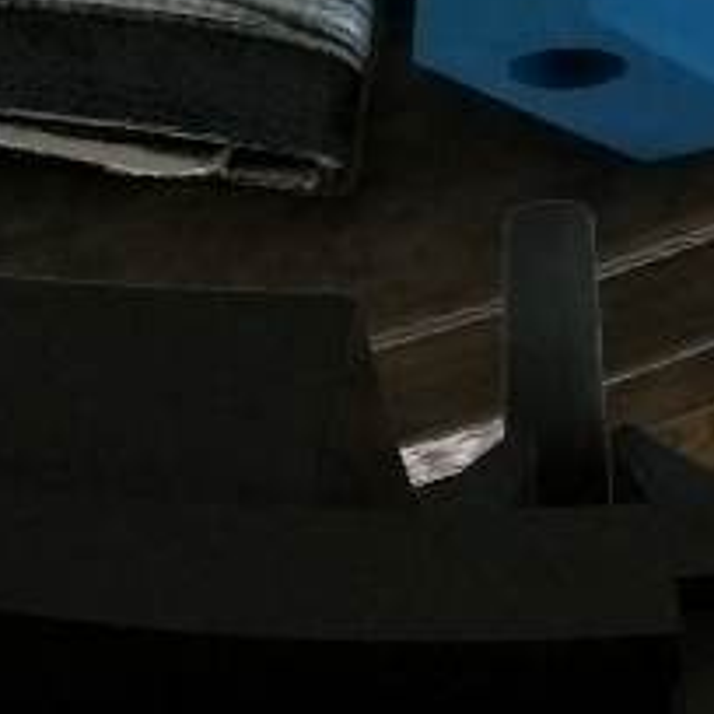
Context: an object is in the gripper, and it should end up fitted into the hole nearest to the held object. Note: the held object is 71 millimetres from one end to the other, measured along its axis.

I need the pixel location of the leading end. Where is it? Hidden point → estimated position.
(547, 209)
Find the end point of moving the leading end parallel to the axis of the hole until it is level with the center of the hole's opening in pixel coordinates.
(548, 70)
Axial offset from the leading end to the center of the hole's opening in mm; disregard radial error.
18.8 mm
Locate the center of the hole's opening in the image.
(566, 69)
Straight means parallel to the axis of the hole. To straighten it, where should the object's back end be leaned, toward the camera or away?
It should be leaned away from the camera.
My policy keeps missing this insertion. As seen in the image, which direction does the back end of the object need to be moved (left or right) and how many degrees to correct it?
Left, 2 degrees
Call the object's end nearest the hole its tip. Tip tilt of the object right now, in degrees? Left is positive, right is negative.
+2°
